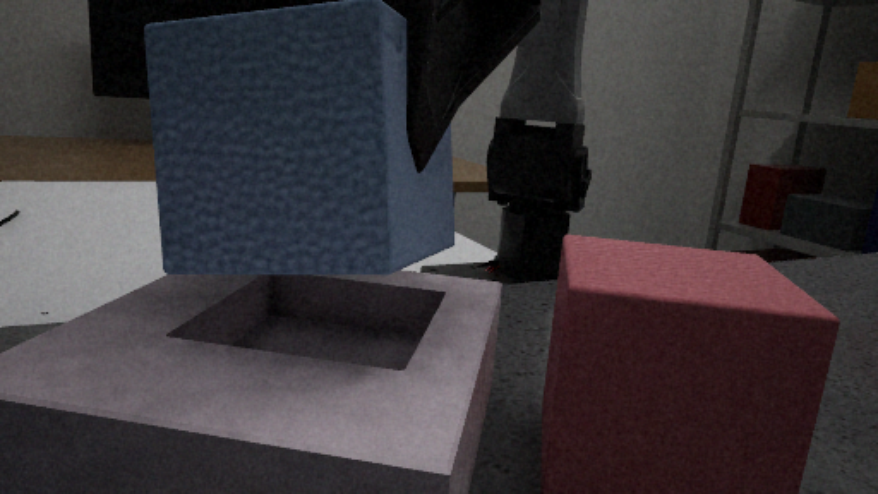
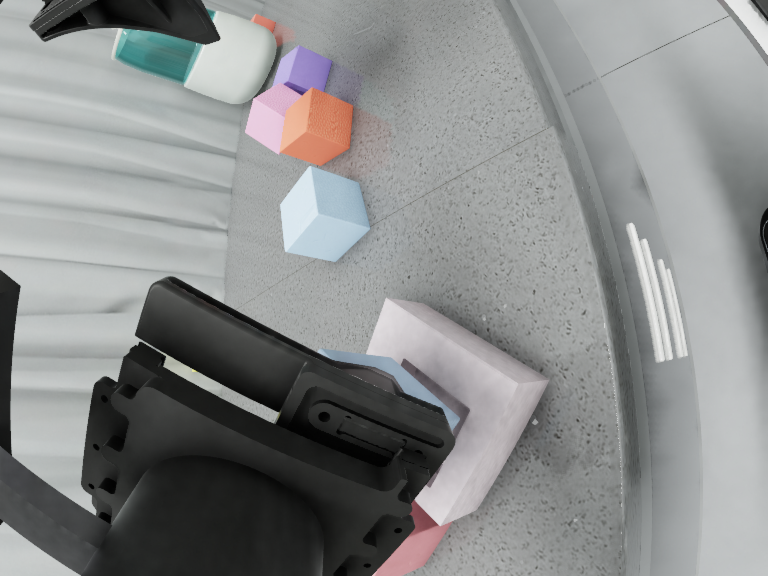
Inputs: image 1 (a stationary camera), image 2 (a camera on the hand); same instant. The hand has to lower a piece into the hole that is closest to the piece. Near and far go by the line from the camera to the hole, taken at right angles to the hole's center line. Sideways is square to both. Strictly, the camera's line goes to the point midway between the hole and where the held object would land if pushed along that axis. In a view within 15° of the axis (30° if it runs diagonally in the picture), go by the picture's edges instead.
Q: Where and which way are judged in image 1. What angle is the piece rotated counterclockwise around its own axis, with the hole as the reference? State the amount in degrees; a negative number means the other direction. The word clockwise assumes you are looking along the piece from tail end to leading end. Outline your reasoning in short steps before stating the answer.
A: Across its leading end, its midline runs from [231, 259] to [429, 258]
Matched to the hole, that would run from [226, 261] to [431, 257]
So it's rolled about 5° clockwise
=> -5
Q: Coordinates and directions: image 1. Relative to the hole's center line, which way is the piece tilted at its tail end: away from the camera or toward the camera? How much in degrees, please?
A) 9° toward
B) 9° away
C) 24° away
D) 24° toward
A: B
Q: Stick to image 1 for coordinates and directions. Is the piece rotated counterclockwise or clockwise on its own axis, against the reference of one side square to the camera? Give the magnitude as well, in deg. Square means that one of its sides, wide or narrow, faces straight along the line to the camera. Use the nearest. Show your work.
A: Across its leading end, its midline runs from [231, 259] to [429, 258]
Square to the camera, that would run from [214, 265] to [432, 253]
So it's rolled about 25° clockwise
=> clockwise, 25°
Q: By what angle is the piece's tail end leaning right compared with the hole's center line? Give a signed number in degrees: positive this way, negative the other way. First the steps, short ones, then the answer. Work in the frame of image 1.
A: Leading end at [326, 259]
50 mm back along its center line: [315, 60]
If it were straight, that would be at [332, 58]
The difference has a component of 17.9 px left
At about 4.17 px/mm, that's 17.9 / 4.17 = 4.3 mm
Its tail end leans asin(4.3 / 50) = 5° that way, so its leading end points right
=> -5
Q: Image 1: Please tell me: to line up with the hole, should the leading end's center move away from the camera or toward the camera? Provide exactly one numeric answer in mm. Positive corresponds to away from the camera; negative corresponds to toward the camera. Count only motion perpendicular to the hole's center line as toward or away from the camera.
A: 0.0
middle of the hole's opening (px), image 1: [324, 311]
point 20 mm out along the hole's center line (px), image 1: [326, 237]
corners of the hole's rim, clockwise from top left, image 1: [163, 336], [269, 269], [446, 292], [404, 371]
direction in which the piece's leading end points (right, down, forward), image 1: [0.04, 0.99, 0.10]
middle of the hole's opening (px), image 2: [416, 422]
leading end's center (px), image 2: [399, 425]
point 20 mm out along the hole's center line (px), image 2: [391, 426]
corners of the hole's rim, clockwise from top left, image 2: [403, 357], [470, 409], [430, 488], [374, 431]
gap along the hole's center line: 14.1 mm
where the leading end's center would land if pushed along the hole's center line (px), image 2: [416, 422]
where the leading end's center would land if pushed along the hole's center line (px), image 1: [324, 311]
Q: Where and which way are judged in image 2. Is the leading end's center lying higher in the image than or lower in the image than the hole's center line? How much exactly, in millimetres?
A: 0.0 mm
